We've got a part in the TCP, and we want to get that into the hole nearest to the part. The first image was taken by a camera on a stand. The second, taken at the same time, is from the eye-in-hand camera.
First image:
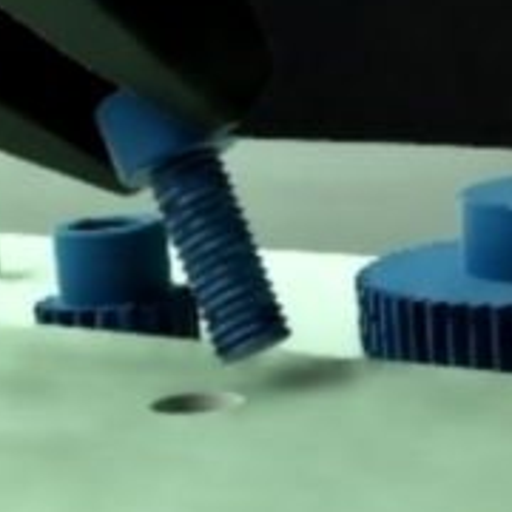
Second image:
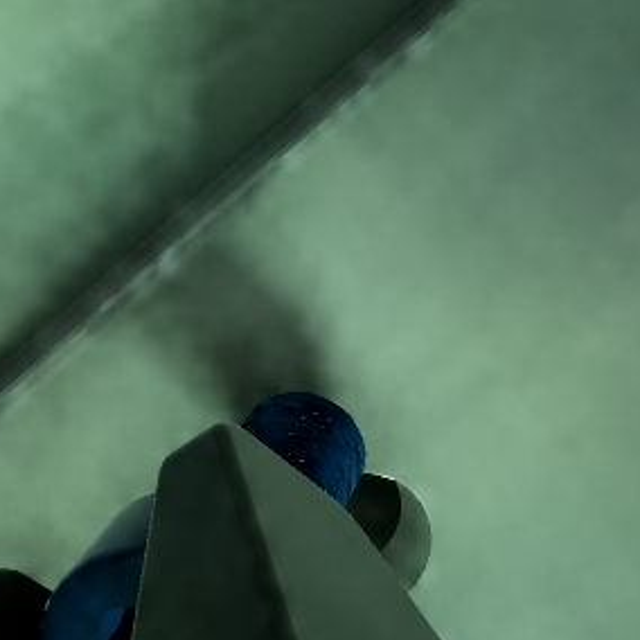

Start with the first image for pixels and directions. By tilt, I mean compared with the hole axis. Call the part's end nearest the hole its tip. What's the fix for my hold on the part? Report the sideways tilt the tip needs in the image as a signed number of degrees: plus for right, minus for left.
-17°
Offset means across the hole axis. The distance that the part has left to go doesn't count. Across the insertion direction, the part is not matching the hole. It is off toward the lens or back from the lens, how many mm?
Back from the lens, 4.7 mm.
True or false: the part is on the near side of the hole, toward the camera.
False
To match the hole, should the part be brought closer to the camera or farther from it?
Closer
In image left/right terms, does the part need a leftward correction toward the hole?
Yes
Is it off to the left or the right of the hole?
right
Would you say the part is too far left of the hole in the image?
No
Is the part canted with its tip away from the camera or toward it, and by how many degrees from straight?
Tip toward the camera, 19°
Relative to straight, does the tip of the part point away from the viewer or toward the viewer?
toward
